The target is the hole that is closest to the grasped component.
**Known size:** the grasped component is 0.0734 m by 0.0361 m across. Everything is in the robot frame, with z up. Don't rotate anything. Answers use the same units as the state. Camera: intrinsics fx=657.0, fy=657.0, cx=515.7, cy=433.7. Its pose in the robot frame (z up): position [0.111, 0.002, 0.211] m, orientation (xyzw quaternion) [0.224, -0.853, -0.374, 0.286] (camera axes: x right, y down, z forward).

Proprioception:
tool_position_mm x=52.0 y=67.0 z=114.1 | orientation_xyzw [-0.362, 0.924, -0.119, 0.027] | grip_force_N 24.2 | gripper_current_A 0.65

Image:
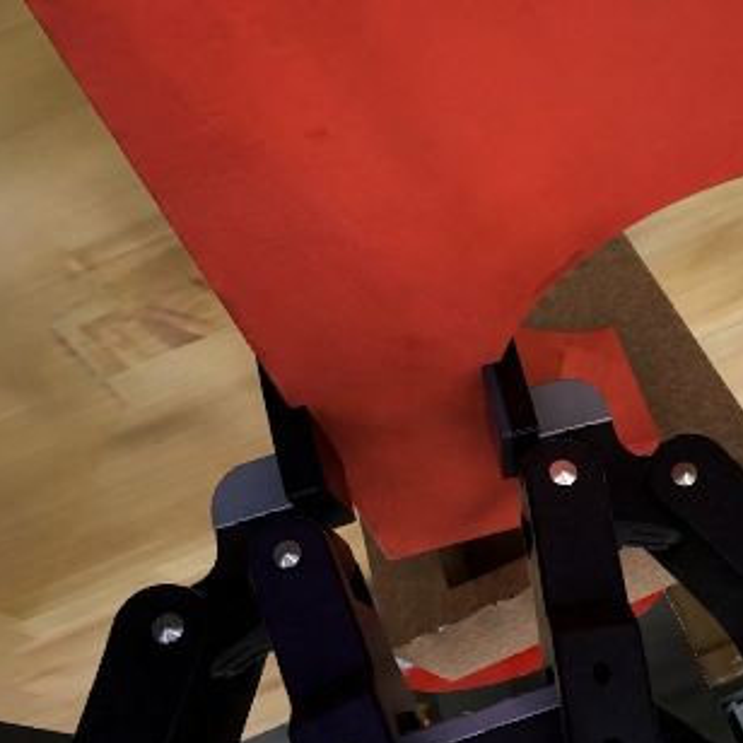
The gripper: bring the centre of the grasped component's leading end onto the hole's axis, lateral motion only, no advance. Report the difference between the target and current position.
x=-4.8 y=-7.4 z=2.6
